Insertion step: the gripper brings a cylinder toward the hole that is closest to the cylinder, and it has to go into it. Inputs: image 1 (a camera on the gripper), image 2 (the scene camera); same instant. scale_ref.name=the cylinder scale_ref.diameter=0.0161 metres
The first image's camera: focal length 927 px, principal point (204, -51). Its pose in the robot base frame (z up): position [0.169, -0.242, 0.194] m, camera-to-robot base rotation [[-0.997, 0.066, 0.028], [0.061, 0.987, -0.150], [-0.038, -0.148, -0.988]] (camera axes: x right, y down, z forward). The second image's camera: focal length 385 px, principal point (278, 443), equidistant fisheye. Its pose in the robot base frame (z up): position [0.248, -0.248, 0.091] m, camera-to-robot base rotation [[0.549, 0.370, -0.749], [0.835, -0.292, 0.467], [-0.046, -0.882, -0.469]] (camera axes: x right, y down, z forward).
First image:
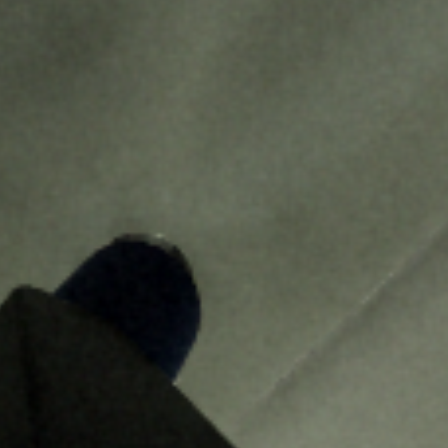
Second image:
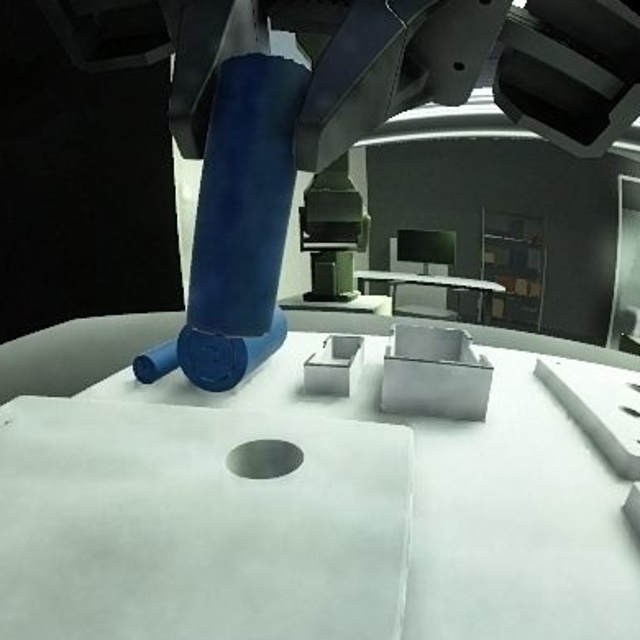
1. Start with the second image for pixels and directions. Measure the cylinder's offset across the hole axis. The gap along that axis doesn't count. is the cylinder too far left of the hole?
yes
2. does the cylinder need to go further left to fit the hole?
no
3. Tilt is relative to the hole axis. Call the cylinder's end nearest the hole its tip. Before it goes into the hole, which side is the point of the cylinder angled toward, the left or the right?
It's angled toward the left.
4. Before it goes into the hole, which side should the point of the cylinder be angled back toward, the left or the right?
It should be angled back toward the right.
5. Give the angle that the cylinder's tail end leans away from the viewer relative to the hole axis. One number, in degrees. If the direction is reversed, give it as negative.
-5.5
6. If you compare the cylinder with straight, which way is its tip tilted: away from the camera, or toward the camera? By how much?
Away from the camera, 5.5 degrees
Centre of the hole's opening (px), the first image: (139, 290)
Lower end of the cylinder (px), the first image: (135, 306)
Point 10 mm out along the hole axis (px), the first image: (131, 306)
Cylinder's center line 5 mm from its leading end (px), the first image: (124, 322)
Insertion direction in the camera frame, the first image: [0.04, 0.15, 0.99]
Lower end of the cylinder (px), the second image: (228, 325)
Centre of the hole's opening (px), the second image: (264, 457)
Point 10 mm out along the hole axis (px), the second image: (260, 414)
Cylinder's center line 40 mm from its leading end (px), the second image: (259, 113)
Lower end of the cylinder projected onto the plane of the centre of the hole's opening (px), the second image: (241, 457)
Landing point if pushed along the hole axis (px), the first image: (156, 262)
